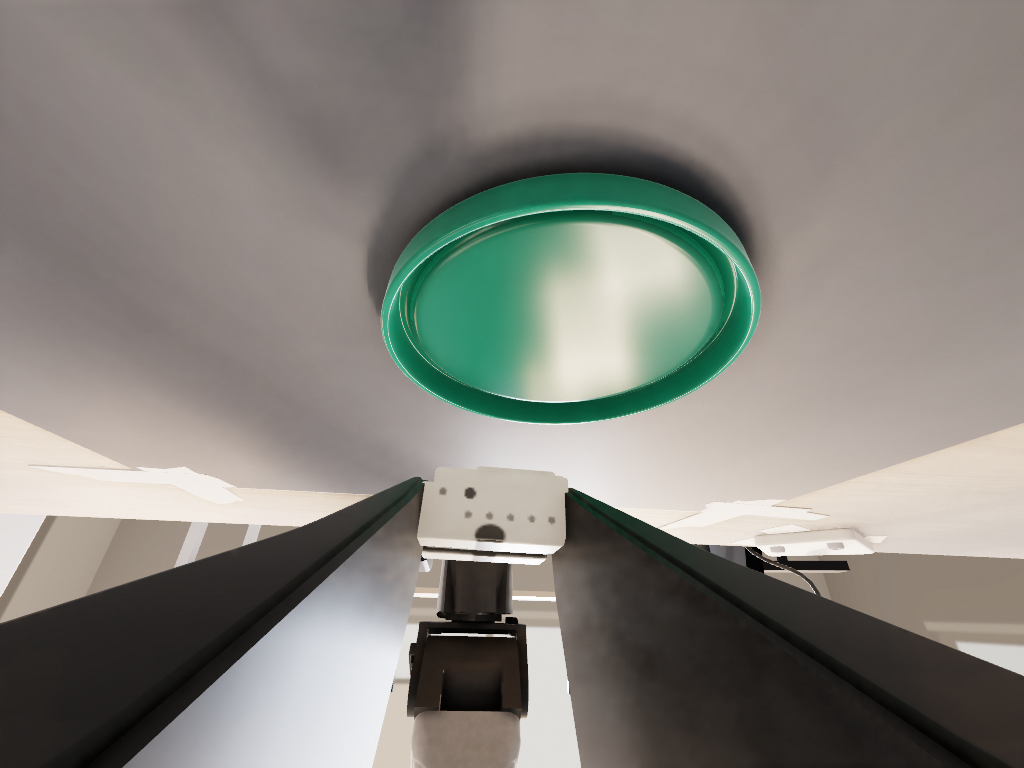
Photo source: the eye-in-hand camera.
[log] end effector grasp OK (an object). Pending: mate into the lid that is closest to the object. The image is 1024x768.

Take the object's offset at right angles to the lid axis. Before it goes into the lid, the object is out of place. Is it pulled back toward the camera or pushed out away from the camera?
Pulled back
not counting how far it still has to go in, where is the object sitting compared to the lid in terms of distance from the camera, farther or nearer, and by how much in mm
nearer, 10 mm
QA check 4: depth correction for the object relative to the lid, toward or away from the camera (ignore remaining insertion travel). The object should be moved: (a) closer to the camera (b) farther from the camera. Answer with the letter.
b
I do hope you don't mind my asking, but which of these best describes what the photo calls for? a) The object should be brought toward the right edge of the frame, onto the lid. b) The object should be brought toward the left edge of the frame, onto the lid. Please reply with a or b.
a
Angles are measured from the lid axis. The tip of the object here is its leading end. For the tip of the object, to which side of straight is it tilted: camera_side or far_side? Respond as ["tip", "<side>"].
["tip", "far_side"]
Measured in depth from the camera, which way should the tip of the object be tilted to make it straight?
Toward the camera
